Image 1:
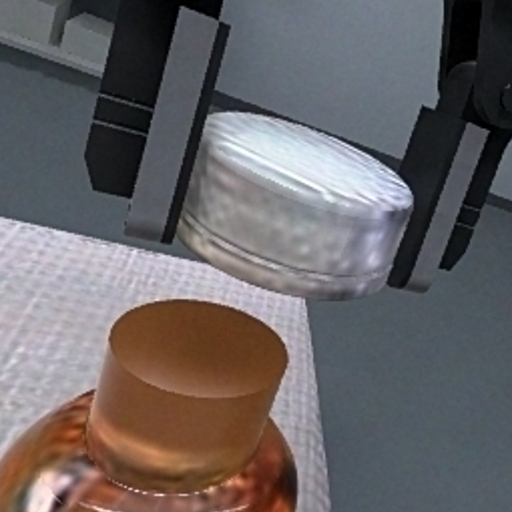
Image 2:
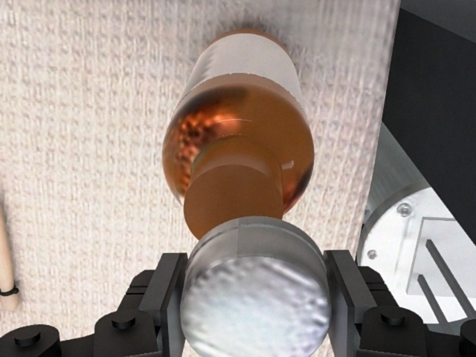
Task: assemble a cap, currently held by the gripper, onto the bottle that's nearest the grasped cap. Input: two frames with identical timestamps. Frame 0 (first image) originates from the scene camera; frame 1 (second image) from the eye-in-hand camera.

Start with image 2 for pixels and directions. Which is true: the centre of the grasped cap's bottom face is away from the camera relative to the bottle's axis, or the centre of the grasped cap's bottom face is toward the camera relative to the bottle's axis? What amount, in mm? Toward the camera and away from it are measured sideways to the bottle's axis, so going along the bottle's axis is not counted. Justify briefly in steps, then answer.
Image 2: leading end at (255, 277), bottle at (233, 210)
Image 1: leading end at (287, 243), bottle at (206, 344)
Let g be the gap along the axis, d the offset away from image 2's camera, and s the offset to the right in image 2
s ≈ 6.8 mm
In image 2 it looks 19.2 mm out along the axis: 0.47 g + 0.88 d - 0.04 s = 19.2
In image 1 it looks 22.4 mm out along the axis: 0.81 g - 0.58 d + 0.1 s = 22.4
Solving: g = 30.9 mm, d = 5.6 mm
So: away, 5.6 mm
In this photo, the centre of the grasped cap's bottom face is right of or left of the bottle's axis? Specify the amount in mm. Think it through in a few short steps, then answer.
Leading end at (255, 277), bottle at (233, 210)
Gap along the axis ≈ 30.7 mm
Pushed straight on, it lands at (253, 224)
Its miss has a component of 20.1 px right
Scale that way ≈ 2.93 px/mm
Offset = 20.1 / 2.93 = 6.9 mm
So: right, 6.9 mm
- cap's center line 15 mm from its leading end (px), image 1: (312, 177)
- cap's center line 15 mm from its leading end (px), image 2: (257, 310)
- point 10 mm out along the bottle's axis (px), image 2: (233, 225)
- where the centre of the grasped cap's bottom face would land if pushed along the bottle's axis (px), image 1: (241, 364)
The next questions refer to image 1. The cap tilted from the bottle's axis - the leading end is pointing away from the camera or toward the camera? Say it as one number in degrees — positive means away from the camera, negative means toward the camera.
0
